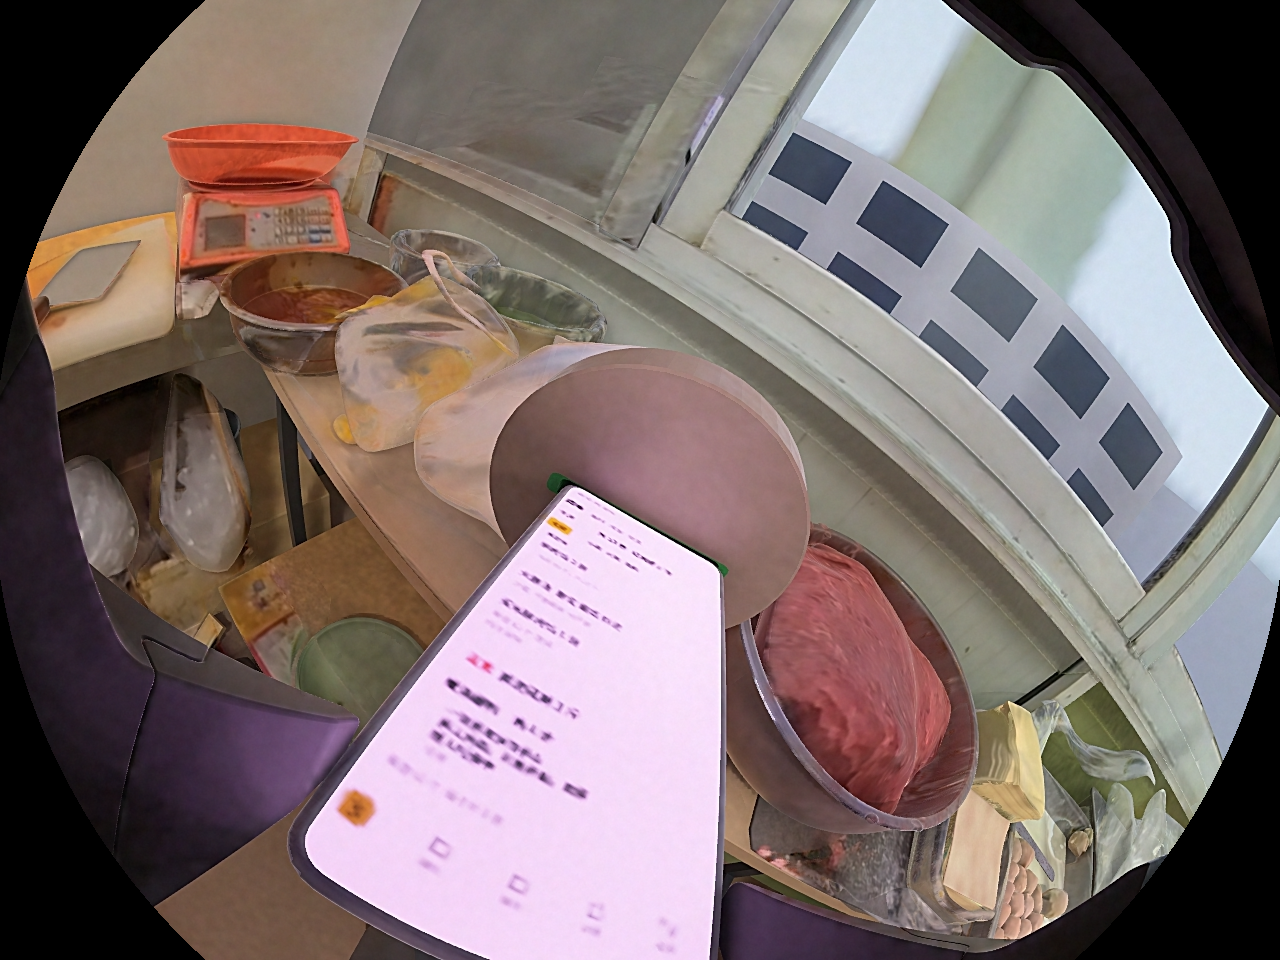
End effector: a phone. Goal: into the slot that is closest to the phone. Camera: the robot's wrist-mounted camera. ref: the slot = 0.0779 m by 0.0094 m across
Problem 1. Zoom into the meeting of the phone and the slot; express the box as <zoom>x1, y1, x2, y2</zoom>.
<zoom>340, 290, 1010, 960</zoom>
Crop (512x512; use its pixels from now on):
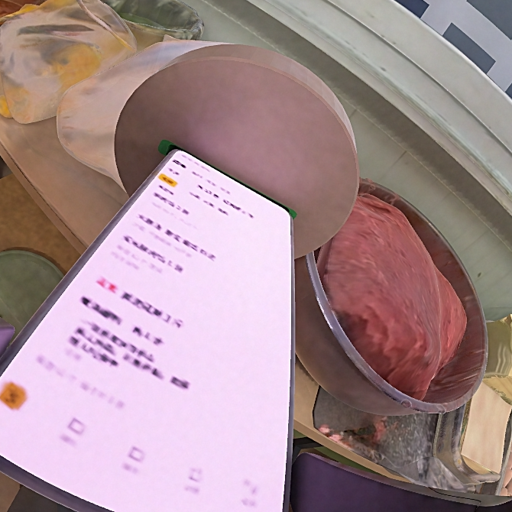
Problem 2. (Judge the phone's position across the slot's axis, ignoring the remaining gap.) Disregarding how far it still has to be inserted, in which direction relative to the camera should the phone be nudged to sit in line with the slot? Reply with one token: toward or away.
away
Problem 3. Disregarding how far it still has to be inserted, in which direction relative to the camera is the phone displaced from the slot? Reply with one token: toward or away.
toward
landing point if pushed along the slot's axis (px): (233, 182)
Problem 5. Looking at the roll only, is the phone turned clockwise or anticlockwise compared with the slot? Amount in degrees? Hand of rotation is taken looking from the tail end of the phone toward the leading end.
0.2° clockwise
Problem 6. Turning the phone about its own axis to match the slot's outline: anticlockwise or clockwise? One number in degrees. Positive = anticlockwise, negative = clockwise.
0.2
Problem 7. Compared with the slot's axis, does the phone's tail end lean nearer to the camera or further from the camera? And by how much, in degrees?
13.2° nearer
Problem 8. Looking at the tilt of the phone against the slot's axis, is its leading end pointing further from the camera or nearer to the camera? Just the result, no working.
further
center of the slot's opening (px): (228, 182)
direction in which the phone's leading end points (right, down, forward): [0.14, -0.32, 0.94]
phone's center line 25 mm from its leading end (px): (225, 206)
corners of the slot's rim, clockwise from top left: (170, 142), (291, 210), (282, 219), (164, 154)
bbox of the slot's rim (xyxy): [164, 142, 291, 219]
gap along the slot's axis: 1.9 mm
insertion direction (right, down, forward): [0.23, -0.51, 0.83]
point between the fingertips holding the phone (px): (146, 426)
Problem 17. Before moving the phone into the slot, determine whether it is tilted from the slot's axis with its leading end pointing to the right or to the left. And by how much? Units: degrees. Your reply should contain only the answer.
1.1° left
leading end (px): (232, 184)
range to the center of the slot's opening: 19.1 cm
